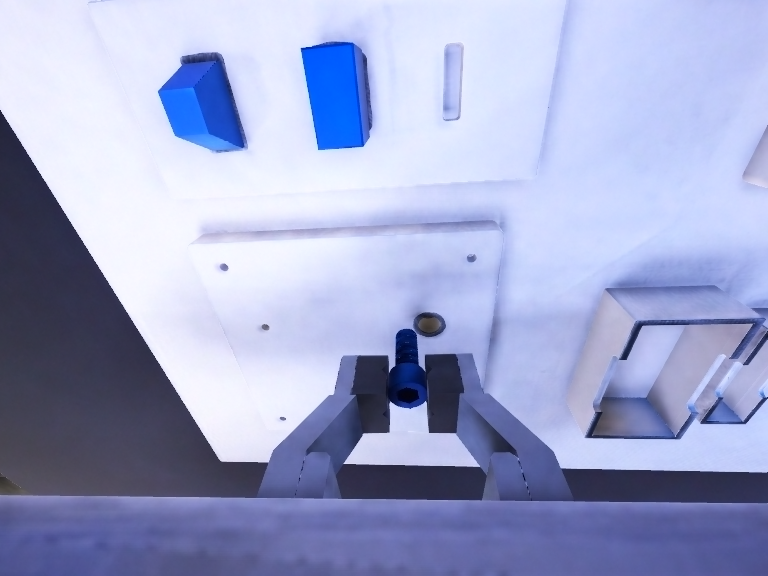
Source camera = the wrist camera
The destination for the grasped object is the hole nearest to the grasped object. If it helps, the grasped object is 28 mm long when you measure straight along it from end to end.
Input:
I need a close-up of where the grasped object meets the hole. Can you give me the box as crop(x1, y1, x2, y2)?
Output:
crop(360, 280, 470, 390)
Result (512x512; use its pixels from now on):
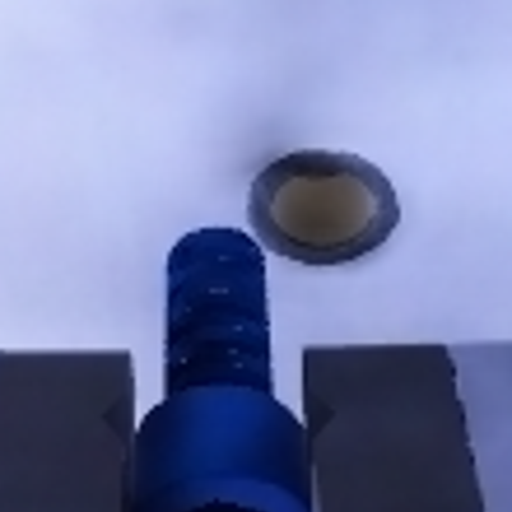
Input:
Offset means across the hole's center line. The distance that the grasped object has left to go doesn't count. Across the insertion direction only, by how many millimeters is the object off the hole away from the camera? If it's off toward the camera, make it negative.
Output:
-1.0 mm
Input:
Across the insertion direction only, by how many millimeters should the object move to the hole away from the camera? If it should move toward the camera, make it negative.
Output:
+1.0 mm
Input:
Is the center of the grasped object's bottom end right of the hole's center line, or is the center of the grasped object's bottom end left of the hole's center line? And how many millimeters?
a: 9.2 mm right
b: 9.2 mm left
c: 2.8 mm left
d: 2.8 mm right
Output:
b
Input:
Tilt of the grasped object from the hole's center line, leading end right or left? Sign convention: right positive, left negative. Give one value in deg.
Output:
-1
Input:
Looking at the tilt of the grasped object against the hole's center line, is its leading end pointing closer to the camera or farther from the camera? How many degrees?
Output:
Farther, 1°
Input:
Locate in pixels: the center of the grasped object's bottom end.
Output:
[215, 260]
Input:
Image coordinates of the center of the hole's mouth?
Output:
[323, 210]
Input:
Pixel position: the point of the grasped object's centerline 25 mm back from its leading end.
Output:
[221, 502]
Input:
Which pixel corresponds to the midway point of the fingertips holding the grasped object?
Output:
[218, 398]
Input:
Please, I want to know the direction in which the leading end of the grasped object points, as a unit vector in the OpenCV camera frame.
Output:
[0.04, -0.53, 0.85]
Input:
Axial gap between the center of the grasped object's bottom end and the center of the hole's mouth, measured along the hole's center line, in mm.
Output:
7.1 mm
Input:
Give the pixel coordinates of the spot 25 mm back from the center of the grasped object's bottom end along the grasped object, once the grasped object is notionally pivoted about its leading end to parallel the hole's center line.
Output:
[214, 505]
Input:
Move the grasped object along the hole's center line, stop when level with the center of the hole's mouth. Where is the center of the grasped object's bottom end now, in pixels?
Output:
[215, 205]
